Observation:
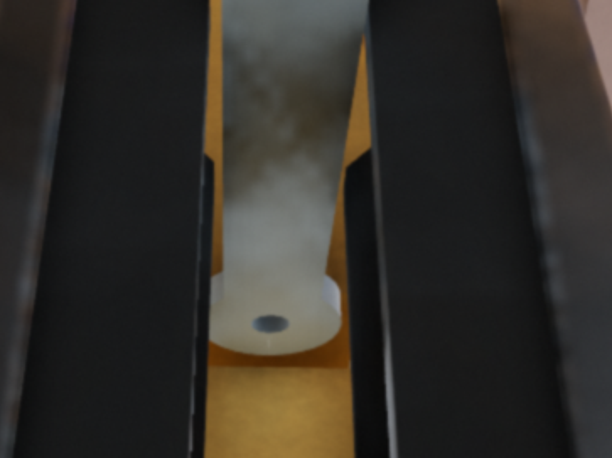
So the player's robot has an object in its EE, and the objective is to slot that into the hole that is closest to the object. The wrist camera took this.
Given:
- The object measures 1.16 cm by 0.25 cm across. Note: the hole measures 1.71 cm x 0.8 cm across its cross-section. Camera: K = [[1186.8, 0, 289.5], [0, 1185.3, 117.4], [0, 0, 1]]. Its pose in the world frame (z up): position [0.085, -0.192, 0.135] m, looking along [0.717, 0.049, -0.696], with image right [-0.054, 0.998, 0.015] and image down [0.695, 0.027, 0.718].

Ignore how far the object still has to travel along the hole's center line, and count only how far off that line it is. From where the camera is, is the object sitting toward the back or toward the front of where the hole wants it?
front
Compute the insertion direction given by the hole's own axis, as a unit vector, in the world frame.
[1.00, 0.00, 0.00]
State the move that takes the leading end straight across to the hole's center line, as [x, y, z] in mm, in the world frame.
[0.0, 0.1, -2.9]
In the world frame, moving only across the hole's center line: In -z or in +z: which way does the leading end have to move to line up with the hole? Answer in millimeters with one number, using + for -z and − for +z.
2.9
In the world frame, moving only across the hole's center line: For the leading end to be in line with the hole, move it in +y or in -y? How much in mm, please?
0.1 mm +y
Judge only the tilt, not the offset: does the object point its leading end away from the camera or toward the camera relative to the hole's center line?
Away
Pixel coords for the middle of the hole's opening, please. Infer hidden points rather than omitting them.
[267, 328]
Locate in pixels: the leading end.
[267, 341]
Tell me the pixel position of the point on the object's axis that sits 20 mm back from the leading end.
[277, 219]
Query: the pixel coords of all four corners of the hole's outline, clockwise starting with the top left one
[173, 289], [360, 293], [365, 368], [168, 365]
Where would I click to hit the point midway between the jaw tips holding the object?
[283, 122]
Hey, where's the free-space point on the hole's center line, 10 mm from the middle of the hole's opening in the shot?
[272, 260]
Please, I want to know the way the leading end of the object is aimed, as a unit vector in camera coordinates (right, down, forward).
[-0.05, 0.60, 0.80]
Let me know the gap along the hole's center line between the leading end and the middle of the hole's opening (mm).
2.3
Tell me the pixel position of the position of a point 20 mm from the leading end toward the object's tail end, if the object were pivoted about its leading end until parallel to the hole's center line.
[278, 190]
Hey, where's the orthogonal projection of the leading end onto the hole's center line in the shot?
[268, 313]
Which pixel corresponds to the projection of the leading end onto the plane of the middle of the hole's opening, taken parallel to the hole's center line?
[266, 356]
